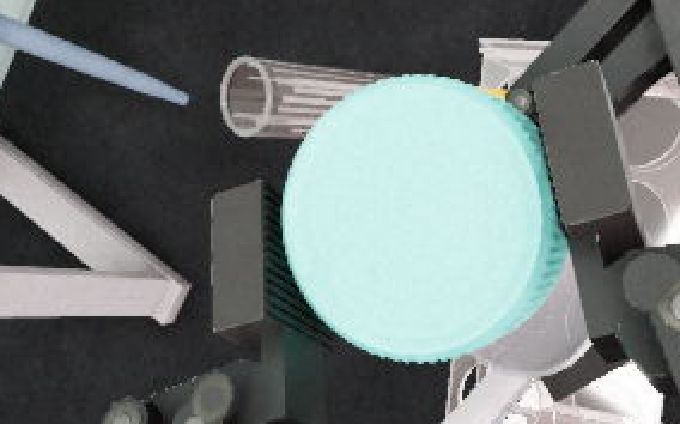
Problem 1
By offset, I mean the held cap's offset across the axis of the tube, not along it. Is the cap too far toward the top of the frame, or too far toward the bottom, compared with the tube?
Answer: Too far toward the top

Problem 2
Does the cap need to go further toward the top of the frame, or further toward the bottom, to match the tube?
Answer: Further toward the bottom

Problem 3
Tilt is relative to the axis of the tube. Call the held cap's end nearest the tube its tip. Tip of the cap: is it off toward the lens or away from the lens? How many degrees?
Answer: Away from the lens, 4.3°

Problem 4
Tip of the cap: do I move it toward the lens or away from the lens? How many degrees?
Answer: Toward the lens, 4.3°
